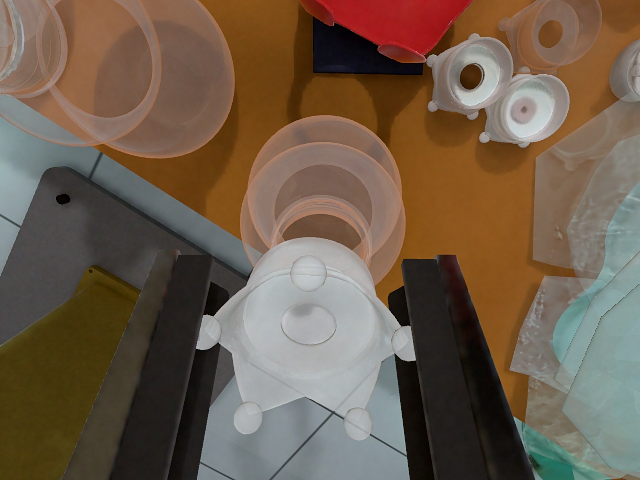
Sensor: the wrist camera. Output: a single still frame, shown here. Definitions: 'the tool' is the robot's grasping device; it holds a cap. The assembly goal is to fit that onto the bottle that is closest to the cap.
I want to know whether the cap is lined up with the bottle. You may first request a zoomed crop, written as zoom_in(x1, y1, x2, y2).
zoom_in(190, 140, 490, 440)
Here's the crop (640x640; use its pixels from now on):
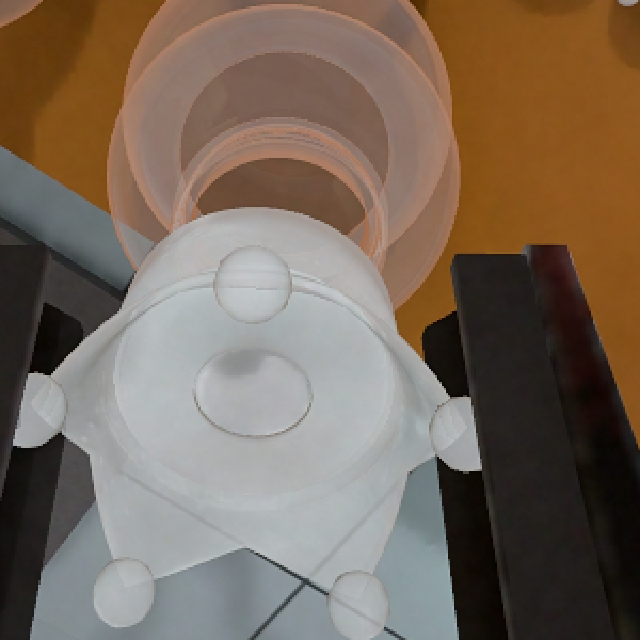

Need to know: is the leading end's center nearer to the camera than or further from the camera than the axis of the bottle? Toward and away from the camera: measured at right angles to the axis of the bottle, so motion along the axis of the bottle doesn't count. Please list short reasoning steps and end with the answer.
Leading end at [258, 328], bottle at [276, 248]
Gap along the axis ≈ 21.4 mm
Pushed straight on, it lands at [264, 269]
Its miss has a component of 21.5 px further from the camera
Scale that way ≈ 5.39 px/mm
Offset = 21.5 / 5.39 = 4.0 mm
So: further

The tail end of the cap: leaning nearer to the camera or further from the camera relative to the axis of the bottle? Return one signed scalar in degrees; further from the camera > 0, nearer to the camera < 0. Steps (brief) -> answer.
Leading end at [258, 328]
30 mm back along its center line: [244, 486]
If it were straight, that would be at [244, 466]
The difference has a component of 20.7 px further from the camera
At about 7.79 px/mm, that's 20.7 / 7.79 = 2.7 mm
Its tail end leans asin(2.7 / 30) = 5° that way, so its leading end points nearer to the camera
So: 5

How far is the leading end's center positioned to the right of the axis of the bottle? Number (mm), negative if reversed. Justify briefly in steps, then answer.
Leading end at [258, 328], bottle at [276, 248]
Gap along the axis ≈ 21.4 mm
Pushed straight on, it lands at [264, 269]
Its miss has a component of 10.1 px to the left
Scale that way ≈ 5.84 px/mm
Offset = 10.1 / 5.84 = 1.7 mm
So: -1.7
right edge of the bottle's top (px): [384, 258]
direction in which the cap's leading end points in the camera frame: [0.03, -0.41, 0.91]
